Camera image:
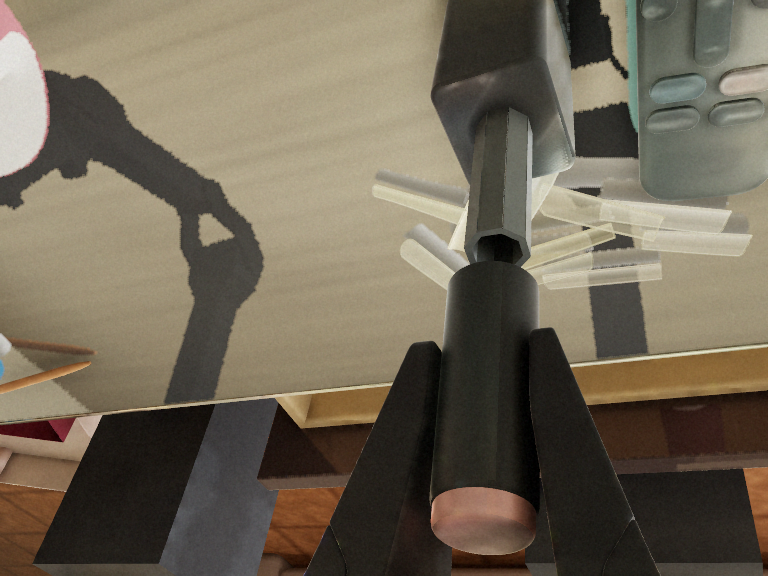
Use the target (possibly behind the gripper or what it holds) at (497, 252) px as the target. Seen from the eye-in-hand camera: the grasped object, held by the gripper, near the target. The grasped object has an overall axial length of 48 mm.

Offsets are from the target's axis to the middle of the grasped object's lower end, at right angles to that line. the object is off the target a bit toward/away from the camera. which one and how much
away, 2.2 mm

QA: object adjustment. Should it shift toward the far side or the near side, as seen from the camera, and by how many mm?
Near side, 2.2 mm
